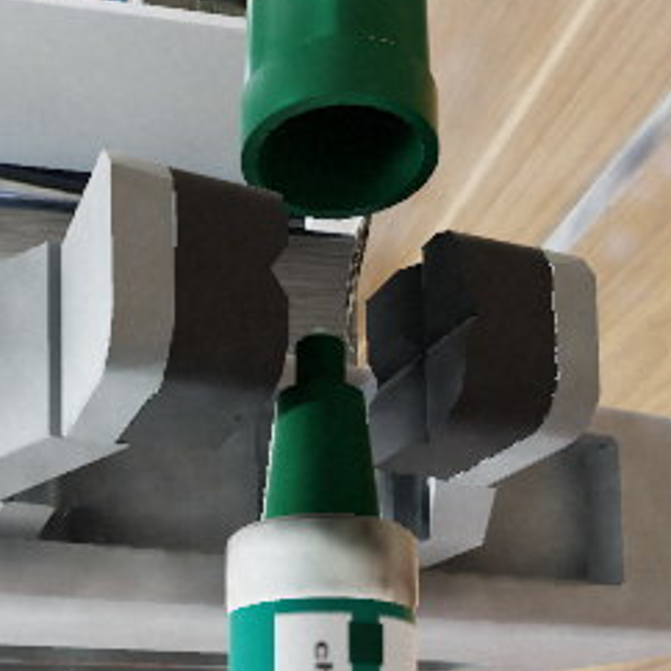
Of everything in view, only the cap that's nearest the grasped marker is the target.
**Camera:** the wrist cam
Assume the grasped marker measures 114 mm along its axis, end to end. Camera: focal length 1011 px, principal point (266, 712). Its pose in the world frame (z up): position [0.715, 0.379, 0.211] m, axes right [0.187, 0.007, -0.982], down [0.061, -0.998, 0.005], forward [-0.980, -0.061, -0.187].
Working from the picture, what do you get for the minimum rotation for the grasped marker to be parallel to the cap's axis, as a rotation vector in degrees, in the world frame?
[1, 0, 0]
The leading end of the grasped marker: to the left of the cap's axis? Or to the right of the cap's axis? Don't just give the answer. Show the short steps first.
Leading end at (320, 325), cap at (339, 162)
Gap along the axis ≈ 13.4 mm
Pushed straight in, it lands at (317, 185)
Its miss has a component of 22.7 px to the left
Scale that way ≈ 11.06 px/mm
Offset = 22.7 / 11.06 = 2.1 mm
Answer: Left
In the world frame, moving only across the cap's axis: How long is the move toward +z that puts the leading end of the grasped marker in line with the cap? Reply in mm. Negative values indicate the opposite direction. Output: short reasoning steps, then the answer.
Move to the right ≈ 2.0 mm, along [0.26, 0.03, -0.97]
Move away from the viewer ≈ -3.2 mm, along [-0.95, -0.15, -0.26]
z: 2.0 × -0.97 + -3.2 × -0.26 = -1.1 mm
Answer: -1.1
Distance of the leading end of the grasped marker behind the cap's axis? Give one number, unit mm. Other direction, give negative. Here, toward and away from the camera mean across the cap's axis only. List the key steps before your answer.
Leading end at (320, 325), cap at (339, 162)
Gap along the axis ≈ 13.4 mm
Pushed straight in, it lands at (317, 185)
Its miss has a component of 22.1 px away from the viewer
Scale that way ≈ 6.86 px/mm
Offset = 22.1 / 6.86 = 3.2 mm
Answer: 3.2
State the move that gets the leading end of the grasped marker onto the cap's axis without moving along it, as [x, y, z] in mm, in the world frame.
[3.6, 0.6, -1.1]
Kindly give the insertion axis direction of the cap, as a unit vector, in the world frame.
[-0.16, 0.99, -0.01]
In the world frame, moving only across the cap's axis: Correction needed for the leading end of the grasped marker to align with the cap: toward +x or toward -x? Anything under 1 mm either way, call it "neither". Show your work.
Move to the right ≈ 2.0 mm, along [0.26, 0.03, -0.97]
Move away from the viewer ≈ -3.2 mm, along [-0.95, -0.15, -0.26]
x: 2.0 × 0.26 + -3.2 × -0.95 = 3.6 mm
Answer: +x
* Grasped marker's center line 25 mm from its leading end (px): (321, 594)
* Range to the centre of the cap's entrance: 10.3 cm
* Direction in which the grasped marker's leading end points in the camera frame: [0.00, -0.99, 0.10]
